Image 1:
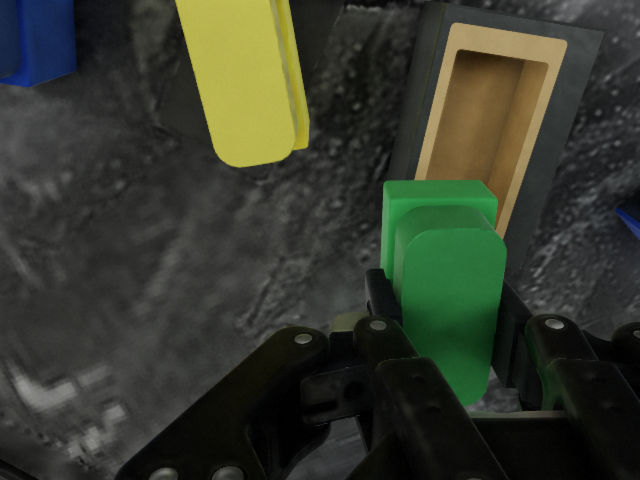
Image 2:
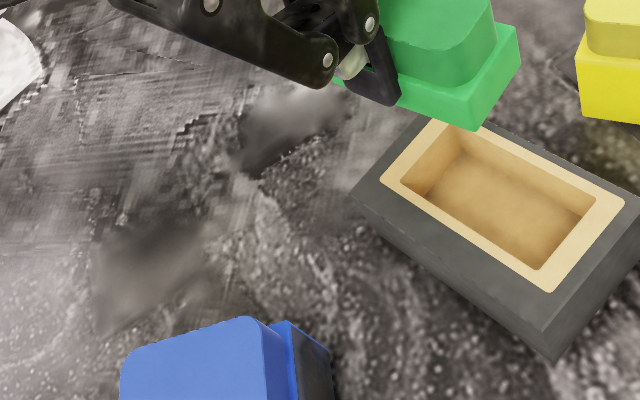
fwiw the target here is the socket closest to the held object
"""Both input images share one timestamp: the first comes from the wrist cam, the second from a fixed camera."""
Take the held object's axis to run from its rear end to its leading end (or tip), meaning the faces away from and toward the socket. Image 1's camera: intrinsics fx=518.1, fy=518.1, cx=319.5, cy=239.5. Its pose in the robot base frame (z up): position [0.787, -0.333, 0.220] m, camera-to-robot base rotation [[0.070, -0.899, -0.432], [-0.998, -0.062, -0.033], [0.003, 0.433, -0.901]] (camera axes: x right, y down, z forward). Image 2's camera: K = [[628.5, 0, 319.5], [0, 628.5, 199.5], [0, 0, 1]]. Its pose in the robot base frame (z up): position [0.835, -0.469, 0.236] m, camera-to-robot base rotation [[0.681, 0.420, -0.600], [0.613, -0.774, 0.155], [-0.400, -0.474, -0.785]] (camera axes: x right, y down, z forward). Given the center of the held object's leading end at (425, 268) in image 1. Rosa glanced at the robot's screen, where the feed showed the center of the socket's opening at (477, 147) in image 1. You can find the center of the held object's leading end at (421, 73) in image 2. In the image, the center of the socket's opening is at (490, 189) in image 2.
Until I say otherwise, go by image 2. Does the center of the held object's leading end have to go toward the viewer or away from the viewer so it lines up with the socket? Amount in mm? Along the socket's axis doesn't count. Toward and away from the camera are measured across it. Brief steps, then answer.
Image 2: leading end at (421, 73), socket at (490, 189)
Image 1: leading end at (425, 268), socket at (477, 147)
Let g be the gap along the axis, d the offset away from image 2's camera, and s the offset to the right in image 2
s ≈ -6.7 mm
In image 2 it looks 48.0 mm out along the axis: 0.52 g + 0.85 d + 0.02 s = 48.0
In image 1 it looks 39.6 mm across the axis (down is positive): 1.0 d + 0.02 s = 39.6
Solving: g = 27.6 mm, d = 39.7 mm
Answer: 39.7 mm toward
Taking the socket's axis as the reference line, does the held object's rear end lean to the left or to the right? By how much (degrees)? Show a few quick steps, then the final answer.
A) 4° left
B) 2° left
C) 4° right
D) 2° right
Leading end at (421, 73)
30 mm back along its center line: (399, 14)
If it were straight, that would be at (396, 14)
The difference has a component of 3.0 px to the right
At about 3.16 px/mm, that's 3.0 / 3.16 = 0.9 mm
Its rear end leans asin(0.9 / 30) = 2° that way, so its leading end points to the left
Answer: D
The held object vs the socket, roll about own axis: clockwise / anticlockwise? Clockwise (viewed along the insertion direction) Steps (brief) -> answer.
Across its leading end, its midline runs from (398, 106) to (444, 41)
Matched to the socket, that would run from (393, 104) to (449, 42)
So it's rolled about 9° anticlockwise
Answer: anticlockwise
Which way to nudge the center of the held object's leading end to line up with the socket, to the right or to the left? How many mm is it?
6.7 mm right
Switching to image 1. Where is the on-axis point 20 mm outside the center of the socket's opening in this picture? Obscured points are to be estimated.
(494, 164)
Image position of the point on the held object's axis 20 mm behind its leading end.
(437, 297)
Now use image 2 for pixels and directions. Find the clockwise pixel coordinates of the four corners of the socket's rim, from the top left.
(451, 121), (598, 198), (537, 272), (398, 181)
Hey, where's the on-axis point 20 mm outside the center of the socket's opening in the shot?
(479, 160)
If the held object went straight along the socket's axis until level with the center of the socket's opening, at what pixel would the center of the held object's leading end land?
(440, 116)
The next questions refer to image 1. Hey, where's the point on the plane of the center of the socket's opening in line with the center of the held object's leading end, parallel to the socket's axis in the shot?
(412, 234)
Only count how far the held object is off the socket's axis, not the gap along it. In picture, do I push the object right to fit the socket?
Yes
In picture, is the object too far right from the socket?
No
